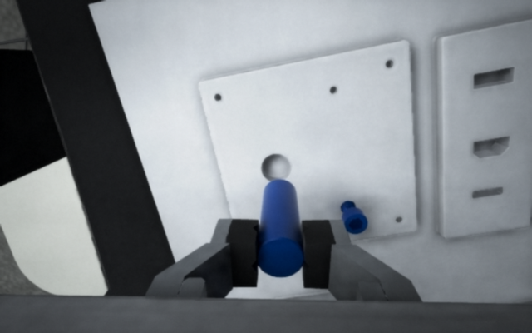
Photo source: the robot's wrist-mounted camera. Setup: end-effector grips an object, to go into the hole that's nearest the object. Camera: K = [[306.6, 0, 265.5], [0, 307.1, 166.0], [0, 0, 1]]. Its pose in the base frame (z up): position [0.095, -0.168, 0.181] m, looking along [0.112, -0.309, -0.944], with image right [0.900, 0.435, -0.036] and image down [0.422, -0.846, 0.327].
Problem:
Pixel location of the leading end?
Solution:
(279, 194)
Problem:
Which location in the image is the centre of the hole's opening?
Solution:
(276, 168)
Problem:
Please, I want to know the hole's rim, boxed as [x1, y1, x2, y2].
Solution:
[261, 154, 291, 182]
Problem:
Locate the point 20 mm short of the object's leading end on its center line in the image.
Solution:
(280, 215)
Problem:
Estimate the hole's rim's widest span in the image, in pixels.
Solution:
30
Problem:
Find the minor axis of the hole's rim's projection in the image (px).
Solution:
28
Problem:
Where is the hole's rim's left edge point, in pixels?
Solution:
(261, 168)
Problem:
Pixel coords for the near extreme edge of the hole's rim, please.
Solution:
(276, 153)
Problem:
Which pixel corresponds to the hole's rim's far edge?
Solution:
(276, 182)
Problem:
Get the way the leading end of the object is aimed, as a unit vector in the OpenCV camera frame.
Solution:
[0.04, -0.35, 0.94]
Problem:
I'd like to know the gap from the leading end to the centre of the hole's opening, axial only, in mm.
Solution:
31.3
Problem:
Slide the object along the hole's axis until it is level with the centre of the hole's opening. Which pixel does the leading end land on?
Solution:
(279, 171)
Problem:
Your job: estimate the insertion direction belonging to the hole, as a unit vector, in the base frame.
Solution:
[0.00, 0.00, -1.00]
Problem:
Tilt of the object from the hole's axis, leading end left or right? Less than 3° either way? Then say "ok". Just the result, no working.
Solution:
ok
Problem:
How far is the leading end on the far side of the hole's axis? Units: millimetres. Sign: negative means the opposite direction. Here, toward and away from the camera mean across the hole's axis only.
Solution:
2.2
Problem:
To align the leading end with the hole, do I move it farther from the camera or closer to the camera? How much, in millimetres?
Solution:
2.2 mm closer
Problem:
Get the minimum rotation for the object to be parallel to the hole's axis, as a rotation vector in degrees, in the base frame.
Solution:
[-1, 0, 0]
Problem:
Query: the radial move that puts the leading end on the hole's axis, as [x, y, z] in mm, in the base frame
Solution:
[-2.6, 1.1, 0.0]
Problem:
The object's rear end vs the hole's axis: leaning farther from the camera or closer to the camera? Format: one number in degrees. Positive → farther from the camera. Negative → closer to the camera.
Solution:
1
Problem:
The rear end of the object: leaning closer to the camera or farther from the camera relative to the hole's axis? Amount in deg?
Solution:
1° farther
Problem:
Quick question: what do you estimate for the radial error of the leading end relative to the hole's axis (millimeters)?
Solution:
2.8
